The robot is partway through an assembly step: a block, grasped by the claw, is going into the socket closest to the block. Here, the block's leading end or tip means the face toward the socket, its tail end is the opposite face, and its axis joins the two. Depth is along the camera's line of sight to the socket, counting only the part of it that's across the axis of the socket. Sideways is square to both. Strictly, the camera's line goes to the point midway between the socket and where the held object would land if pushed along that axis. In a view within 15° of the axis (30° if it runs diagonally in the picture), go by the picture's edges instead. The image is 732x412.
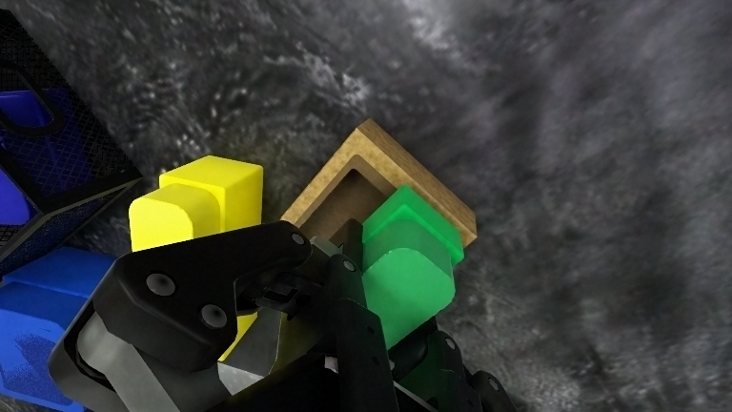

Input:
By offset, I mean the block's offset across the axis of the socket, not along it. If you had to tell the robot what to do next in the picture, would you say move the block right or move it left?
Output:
I'd say move it left.

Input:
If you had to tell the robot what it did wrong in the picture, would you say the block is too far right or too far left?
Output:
I'd say it's too far right.

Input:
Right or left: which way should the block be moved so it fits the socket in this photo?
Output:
left

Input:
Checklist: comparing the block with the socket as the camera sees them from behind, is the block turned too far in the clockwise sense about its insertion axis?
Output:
Yes

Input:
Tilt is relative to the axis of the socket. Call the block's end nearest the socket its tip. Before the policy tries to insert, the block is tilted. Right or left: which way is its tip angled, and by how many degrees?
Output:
Left, 8 degrees

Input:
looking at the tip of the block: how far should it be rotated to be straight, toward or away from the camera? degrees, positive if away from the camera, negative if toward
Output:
+2°
